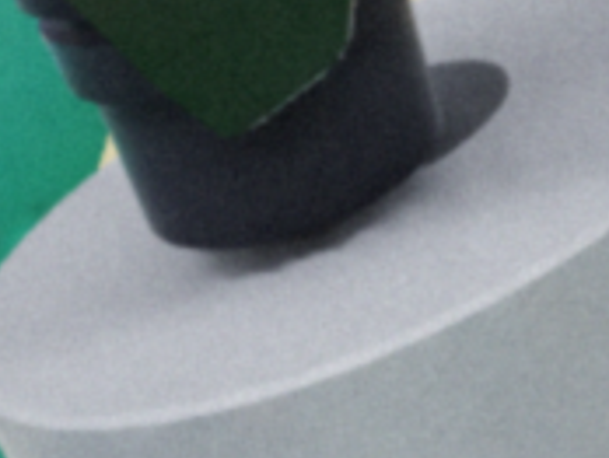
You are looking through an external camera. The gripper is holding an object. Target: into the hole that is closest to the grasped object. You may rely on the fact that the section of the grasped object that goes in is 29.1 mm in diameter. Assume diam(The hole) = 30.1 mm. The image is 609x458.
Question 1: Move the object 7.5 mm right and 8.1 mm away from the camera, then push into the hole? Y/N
No. Swing the object's back end 5.8° left and 5.0° away from the camera, pivoting on its leading end. Then make that move, and slide it straight in.
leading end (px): [295, 162]
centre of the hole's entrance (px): [369, 134]
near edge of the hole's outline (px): [397, 183]
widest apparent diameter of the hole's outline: 306 px
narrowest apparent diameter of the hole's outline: 101 px
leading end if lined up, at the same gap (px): [356, 103]
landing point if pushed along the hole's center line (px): [310, 194]
